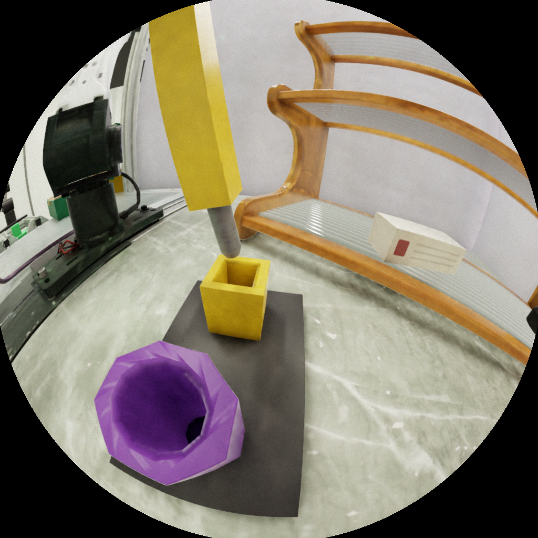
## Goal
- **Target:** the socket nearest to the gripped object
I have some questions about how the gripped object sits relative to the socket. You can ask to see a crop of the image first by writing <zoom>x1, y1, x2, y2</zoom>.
<zoom>140, 160, 350, 370</zoom>
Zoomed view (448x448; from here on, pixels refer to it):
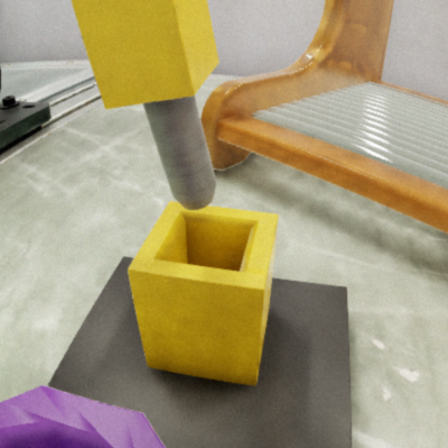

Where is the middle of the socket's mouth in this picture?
(209, 238)

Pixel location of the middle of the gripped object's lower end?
(198, 201)

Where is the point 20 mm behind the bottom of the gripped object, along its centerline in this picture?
(168, 96)

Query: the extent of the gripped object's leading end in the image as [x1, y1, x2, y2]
[179, 190, 216, 213]

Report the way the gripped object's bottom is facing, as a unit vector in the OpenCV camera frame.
[0.13, 0.75, 0.65]

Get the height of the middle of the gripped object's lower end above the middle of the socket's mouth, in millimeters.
12

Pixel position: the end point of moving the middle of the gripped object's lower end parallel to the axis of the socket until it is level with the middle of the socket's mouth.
(199, 255)

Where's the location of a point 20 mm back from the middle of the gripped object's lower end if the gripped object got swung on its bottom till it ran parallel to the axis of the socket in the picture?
(198, 89)

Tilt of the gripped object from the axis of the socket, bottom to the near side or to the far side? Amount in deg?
5 deg to the far side

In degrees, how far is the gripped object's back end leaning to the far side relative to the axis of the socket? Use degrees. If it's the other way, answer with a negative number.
-5

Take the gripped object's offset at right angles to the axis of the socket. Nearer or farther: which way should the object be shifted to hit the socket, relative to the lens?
Farther

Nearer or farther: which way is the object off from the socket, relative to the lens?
Nearer

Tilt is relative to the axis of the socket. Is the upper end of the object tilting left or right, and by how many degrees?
Left, 13 degrees

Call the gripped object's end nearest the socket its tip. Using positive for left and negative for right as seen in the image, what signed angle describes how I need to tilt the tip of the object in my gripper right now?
13°
